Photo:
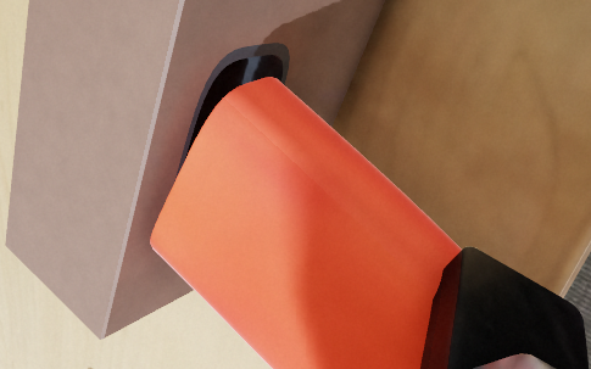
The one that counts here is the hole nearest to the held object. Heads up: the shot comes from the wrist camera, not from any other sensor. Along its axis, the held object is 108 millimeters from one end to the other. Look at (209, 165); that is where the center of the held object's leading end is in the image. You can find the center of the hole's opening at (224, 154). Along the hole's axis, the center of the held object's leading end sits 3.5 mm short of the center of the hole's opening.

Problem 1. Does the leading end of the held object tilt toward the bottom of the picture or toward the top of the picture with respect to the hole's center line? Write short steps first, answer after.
Leading end at (209, 165)
30 mm back along its center line: (327, 277)
If it were straight, that would be at (332, 262)
The difference has a component of 15.6 px toward the bottom of the picture
At about 5.78 px/mm, that's 15.6 / 5.78 = 2.7 mm
Its tail end leans asin(2.7 / 30) = 5° that way, so its leading end points toward the top of the picture
Answer: Up

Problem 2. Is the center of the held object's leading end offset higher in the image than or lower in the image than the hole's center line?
Lower

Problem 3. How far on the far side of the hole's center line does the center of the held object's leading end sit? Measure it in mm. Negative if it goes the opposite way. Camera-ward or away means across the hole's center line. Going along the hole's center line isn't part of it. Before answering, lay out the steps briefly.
Leading end at (209, 165), hole at (224, 154)
Gap along the axis ≈ 3.5 mm
Pushed straight in, it lands at (196, 155)
Its miss has a component of 21.7 px to the near side
Scale that way ≈ 2.65 px/mm
Offset = 21.7 / 2.65 = 8.2 mm
Answer: -8.2

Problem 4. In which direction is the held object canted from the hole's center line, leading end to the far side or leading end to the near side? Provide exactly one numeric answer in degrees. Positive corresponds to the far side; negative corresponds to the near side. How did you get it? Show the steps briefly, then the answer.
If it were straight, the held object would be seen about 60° from end-on
It's seen about 70° from end-on
Its tail end leans 70 - 60 = 10° to the far side, so its leading end points to the near side
Answer: -10
